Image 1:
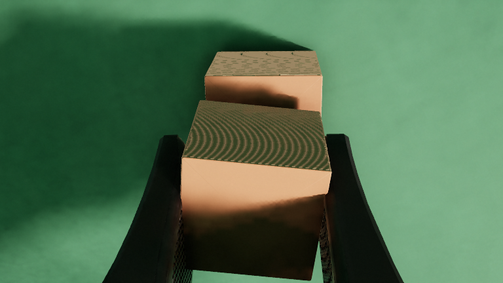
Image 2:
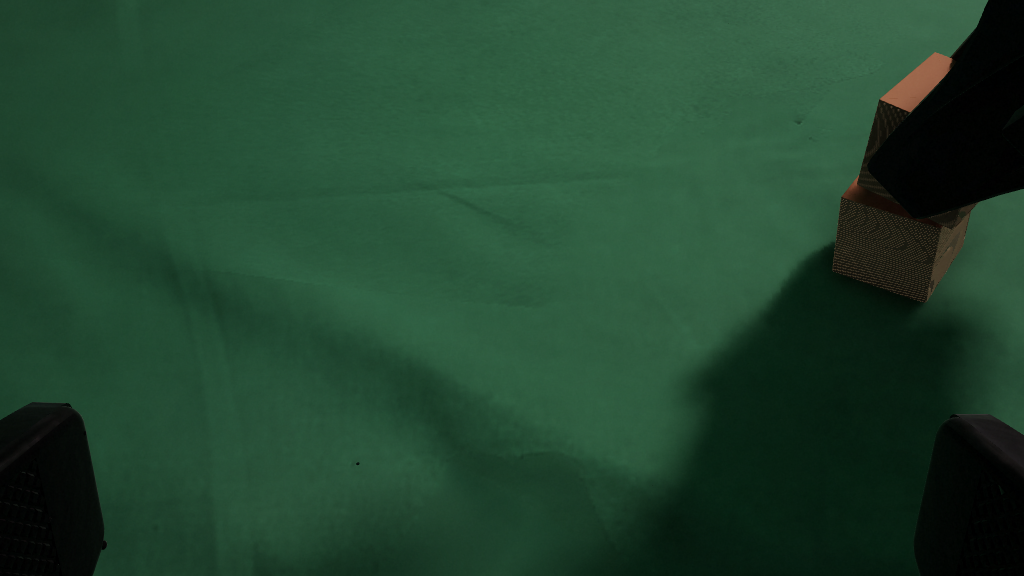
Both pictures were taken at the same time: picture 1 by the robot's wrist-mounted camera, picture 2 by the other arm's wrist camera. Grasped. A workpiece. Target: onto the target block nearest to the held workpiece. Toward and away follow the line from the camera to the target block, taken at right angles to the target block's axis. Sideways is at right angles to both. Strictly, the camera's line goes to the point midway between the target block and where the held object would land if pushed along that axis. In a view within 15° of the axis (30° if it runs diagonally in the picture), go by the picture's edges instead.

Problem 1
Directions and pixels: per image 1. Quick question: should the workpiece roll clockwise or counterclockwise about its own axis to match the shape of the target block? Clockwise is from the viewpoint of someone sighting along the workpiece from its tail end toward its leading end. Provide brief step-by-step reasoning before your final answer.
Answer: Across its leading end, its midline runs from [197, 150] to [312, 161]
Matched to the target block, that would run from [197, 156] to [312, 155]
So it's rolled about 7° clockwise
=> counterclockwise
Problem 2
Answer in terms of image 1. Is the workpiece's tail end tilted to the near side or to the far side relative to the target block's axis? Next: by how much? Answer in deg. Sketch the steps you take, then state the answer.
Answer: If it were straight, the workpiece would be seen about 24° from end-on
It's seen about 29° from end-on
Its tail end leans 29 - 24 = 5° to the far side, so its leading end points to the near side
=> far side, 5°
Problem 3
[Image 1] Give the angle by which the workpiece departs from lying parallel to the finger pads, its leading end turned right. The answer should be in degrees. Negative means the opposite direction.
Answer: 0
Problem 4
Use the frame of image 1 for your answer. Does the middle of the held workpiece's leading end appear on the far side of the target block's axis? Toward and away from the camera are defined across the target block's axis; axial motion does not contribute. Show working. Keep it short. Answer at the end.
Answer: Image 1: leading end at [254, 156], target block at [263, 129]
Image 2: leading end at [929, 181], target block at [910, 183]
Let g be the gap along the axis, d the offset away from image 1's camera, and s the offset to the right in image 1
s ≈ -1.6 mm
In image 1 it looks 7.3 mm out along the axis: 0.36 g + 0.93 d + 0.02 s = 7.3
In image 2 it looks 1.4 mm out along the axis: 0.8 g - 0.23 d + 0.55 s = 1.4
Solving: g = 4.6 mm, d = 6.1 mm
=> yes
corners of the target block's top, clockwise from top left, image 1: [203, 75], [323, 74], [320, 179], [209, 178]
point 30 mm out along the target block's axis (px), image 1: [259, 178]
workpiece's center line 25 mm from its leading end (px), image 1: [251, 211]
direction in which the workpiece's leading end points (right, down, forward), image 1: [0.04, -0.47, 0.88]
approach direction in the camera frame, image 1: [0.05, -0.38, 0.92]
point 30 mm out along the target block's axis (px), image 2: [926, 96]
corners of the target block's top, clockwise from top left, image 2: [882, 143], [981, 170], [941, 228], [839, 197]
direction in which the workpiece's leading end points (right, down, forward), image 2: [0.04, 0.70, 0.71]
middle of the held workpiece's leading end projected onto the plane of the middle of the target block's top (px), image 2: [927, 193]
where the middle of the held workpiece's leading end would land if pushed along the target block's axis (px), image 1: [255, 149]
